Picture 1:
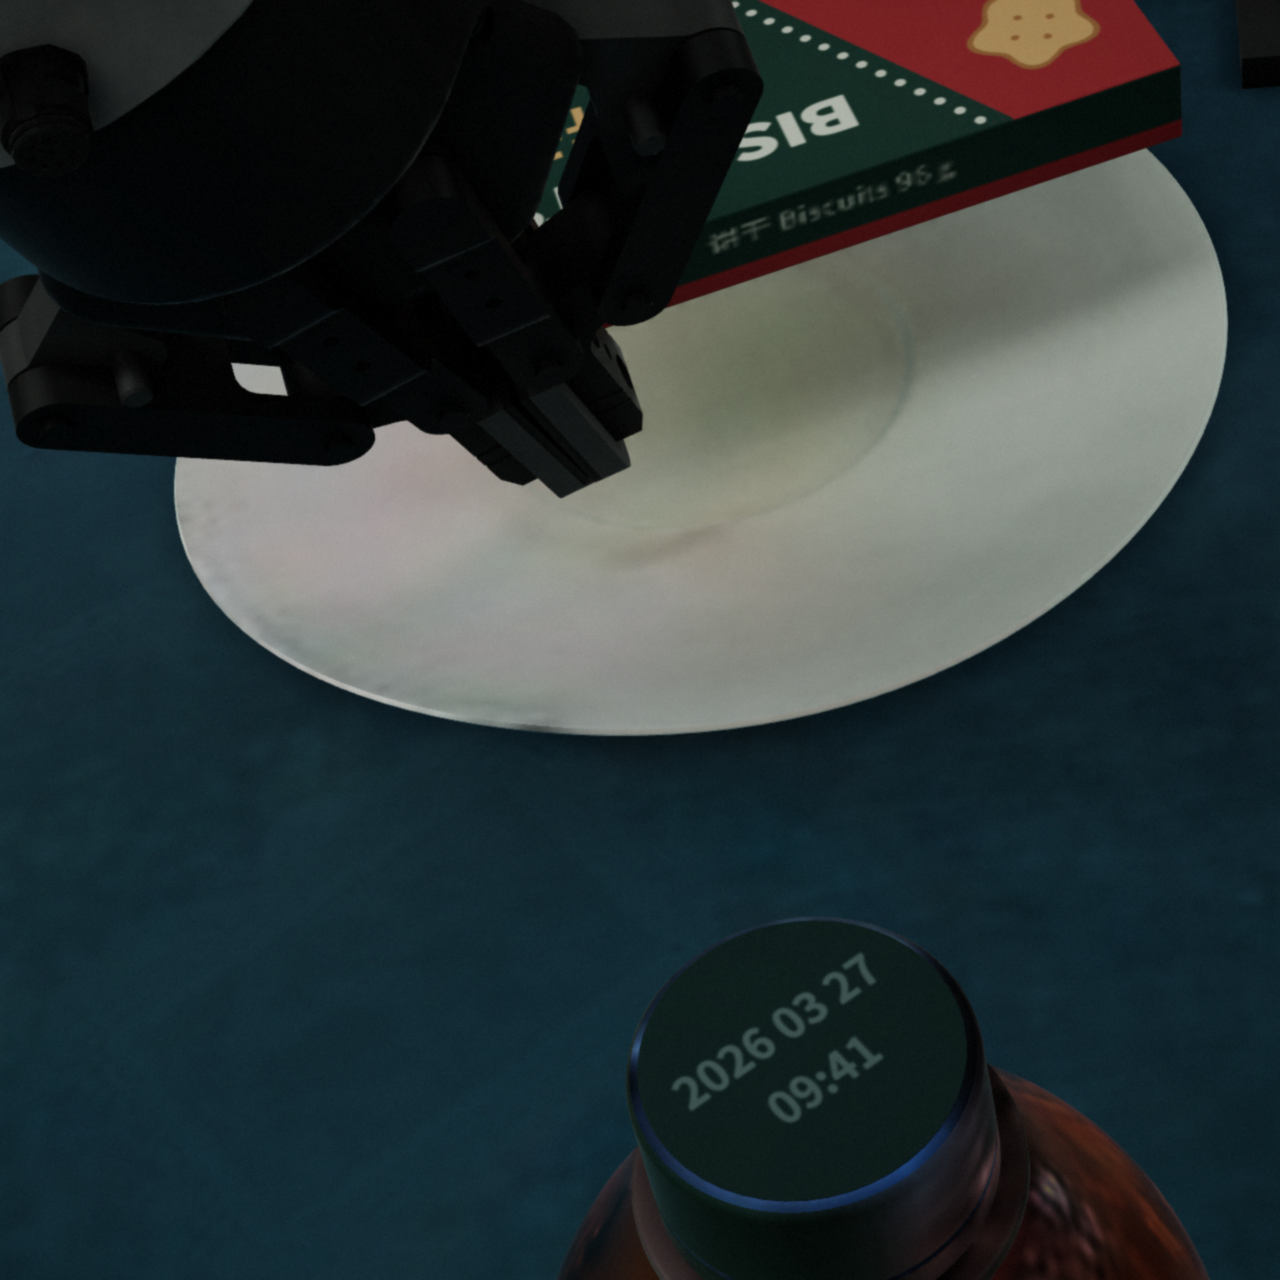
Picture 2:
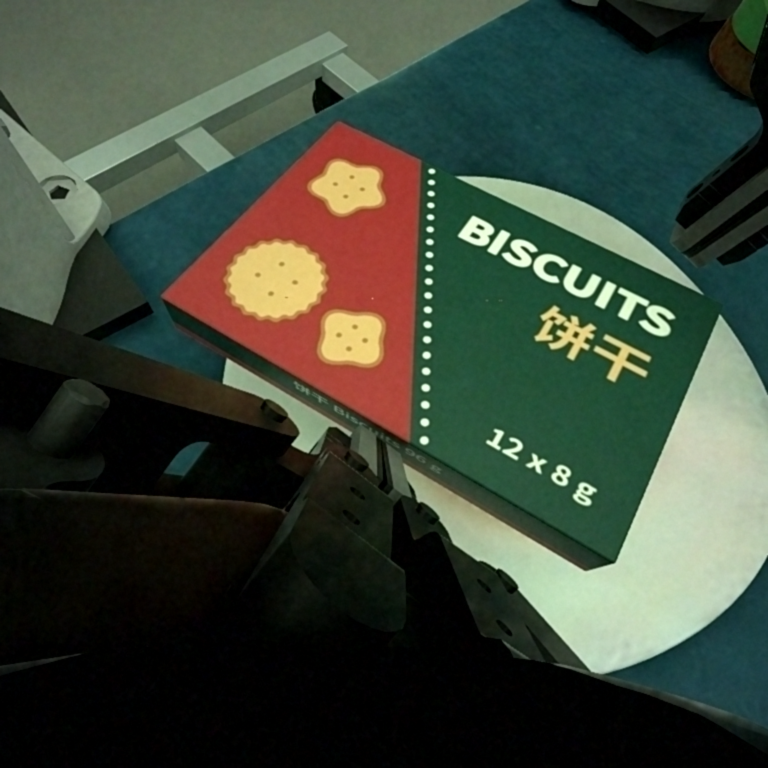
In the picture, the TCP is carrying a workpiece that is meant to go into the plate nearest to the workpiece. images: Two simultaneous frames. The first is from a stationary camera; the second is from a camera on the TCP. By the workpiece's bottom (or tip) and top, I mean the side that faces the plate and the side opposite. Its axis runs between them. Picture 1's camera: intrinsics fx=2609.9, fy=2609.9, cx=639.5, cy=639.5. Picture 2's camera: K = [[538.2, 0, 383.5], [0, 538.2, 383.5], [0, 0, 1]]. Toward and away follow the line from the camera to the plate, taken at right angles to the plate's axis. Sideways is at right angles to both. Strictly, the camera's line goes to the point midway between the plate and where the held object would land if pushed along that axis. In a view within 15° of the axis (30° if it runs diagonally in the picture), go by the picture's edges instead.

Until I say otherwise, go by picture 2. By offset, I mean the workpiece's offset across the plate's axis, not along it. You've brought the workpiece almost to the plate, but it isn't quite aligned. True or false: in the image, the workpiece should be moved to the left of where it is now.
False
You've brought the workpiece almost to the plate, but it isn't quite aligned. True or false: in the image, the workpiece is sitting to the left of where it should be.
True
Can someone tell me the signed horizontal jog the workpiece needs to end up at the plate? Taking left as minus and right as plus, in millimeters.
+28.4 mm
